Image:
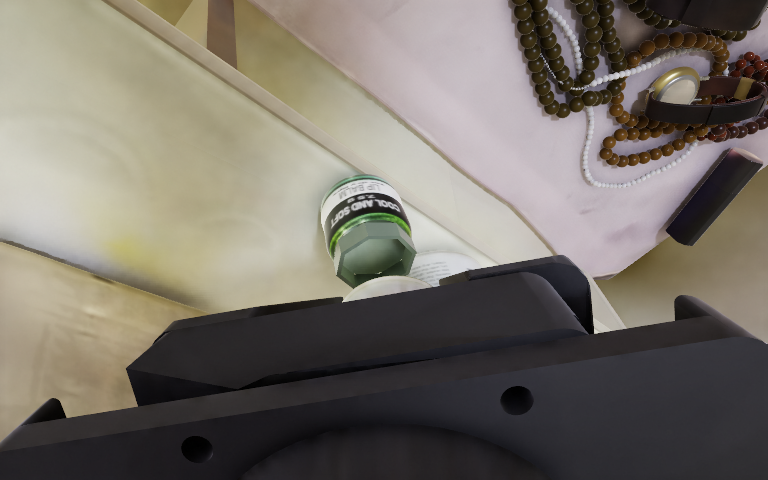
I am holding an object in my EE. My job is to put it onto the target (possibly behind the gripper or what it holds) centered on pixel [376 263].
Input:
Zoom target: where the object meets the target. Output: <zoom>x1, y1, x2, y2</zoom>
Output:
<zoom>300, 220, 480, 400</zoom>
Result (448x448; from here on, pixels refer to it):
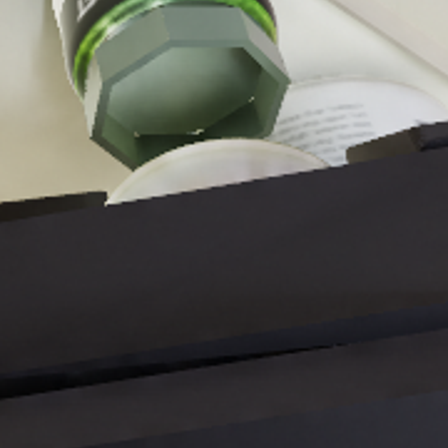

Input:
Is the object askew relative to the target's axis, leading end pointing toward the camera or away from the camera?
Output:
Away

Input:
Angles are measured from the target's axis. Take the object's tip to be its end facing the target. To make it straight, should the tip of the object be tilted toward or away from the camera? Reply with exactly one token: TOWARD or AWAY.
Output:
TOWARD

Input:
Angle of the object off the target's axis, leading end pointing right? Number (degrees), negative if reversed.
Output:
8

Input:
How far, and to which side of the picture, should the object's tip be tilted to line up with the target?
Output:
8° to the left
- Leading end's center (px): (229, 236)
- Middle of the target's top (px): (190, 109)
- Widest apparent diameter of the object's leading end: 270 px
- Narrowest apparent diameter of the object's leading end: 187 px
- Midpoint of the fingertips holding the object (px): (235, 220)
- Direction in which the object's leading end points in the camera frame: [-0.06, -0.62, 0.78]
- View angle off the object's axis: 47°
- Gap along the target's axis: 21.6 mm
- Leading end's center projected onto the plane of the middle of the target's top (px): (192, 107)
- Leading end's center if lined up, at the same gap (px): (227, 238)
